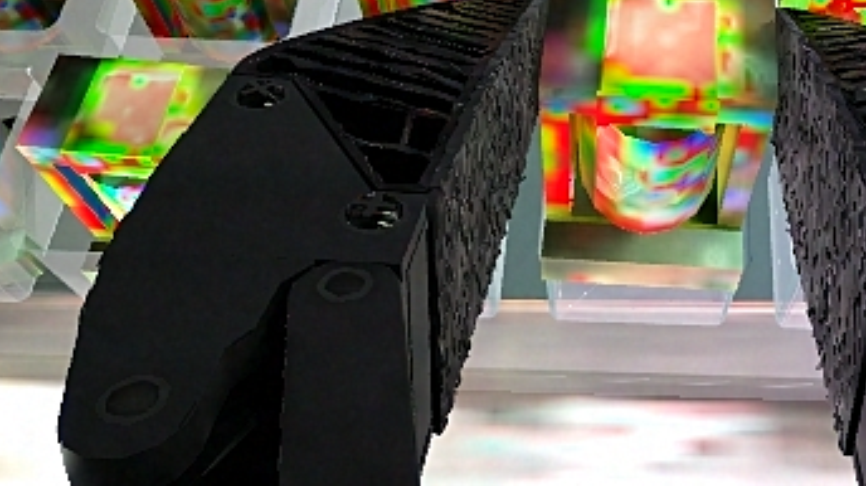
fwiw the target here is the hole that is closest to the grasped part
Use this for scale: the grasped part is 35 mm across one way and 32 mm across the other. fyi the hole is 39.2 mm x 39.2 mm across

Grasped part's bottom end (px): (642, 202)
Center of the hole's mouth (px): (647, 176)
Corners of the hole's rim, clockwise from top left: (553, 86), (744, 95), (750, 276), (537, 268)
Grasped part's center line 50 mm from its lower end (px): (660, 42)
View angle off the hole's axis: 28°
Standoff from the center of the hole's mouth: 19 mm
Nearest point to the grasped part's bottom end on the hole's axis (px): (652, 130)
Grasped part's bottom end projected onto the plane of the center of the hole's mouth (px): (637, 245)
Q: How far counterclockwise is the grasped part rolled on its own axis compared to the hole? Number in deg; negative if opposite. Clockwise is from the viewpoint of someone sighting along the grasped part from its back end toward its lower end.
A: -1
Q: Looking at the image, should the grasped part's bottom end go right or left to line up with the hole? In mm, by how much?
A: 0 mm
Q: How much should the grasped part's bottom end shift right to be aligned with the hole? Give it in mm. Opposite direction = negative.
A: 0
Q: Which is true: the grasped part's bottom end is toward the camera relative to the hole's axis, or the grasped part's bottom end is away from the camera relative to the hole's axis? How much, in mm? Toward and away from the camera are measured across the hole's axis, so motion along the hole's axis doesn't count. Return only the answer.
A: Toward, 15 mm
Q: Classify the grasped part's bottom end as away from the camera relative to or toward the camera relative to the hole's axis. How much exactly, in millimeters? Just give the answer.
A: Toward, 15 mm
